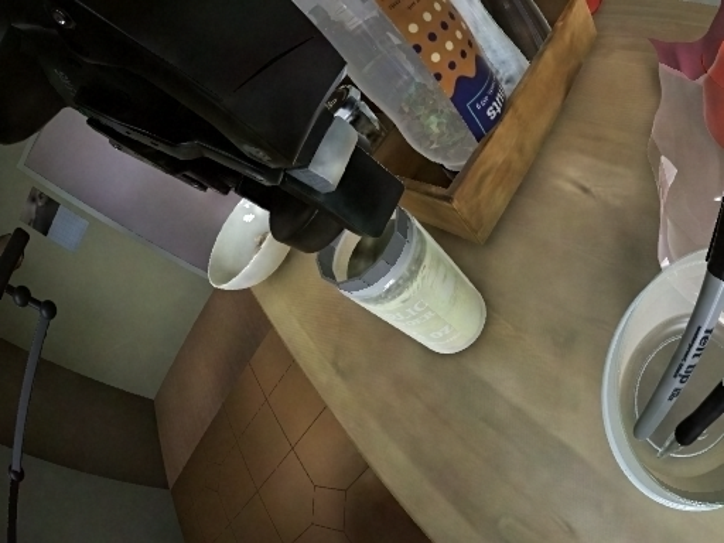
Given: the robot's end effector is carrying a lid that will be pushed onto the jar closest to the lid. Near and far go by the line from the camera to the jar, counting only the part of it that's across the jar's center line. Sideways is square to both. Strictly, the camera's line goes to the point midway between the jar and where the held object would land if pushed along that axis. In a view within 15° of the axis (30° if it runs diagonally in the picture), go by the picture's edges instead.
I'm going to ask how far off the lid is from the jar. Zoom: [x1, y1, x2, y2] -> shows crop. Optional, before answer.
[230, 100, 480, 350]
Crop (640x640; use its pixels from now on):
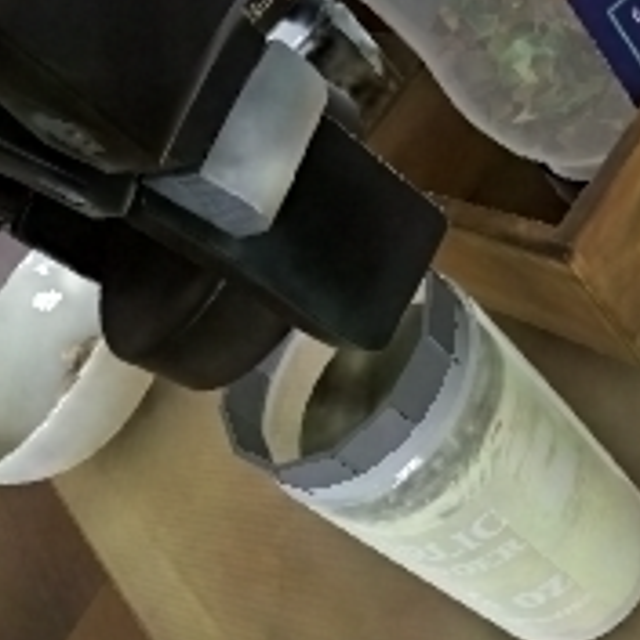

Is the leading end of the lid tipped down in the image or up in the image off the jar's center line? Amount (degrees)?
10° up

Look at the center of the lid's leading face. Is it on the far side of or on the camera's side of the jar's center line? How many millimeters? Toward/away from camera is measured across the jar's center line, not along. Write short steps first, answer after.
Leading end at (253, 233), jar at (317, 345)
Gap along the axis ≈ 23.0 mm
Pushed straight on, it lands at (346, 311)
Its miss has a component of 0.9 px towards the camera
Scale that way ≈ 3.54 px/mm
Offset = 0.9 / 3.54 = 0.3 mm
=> 0.3 mm to the camera's side

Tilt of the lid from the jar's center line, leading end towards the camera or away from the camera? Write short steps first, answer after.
Leading end at (253, 233)
10 mm back along its center line: (199, 205)
If it were straight, that would be at (207, 196)
The difference has a component of 1.3 px away from the camera
At about 2.81 px/mm, that's 1.3 / 2.81 = 0.5 mm
Its rear end leans asin(0.5 / 10) = 3° that way, so its leading end points towards the camera
=> Towards

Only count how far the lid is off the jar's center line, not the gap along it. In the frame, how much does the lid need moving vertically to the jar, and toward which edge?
7.6 mm, toward the bottom edge

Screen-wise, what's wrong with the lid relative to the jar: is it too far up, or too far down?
It's too far up on the screen.
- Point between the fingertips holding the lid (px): (305, 289)
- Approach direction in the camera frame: [0.62, 0.43, 0.66]
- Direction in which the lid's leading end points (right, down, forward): [0.75, 0.30, 0.59]
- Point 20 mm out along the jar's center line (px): (234, 282)
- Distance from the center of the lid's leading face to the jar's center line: 7.6 mm
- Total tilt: 11°
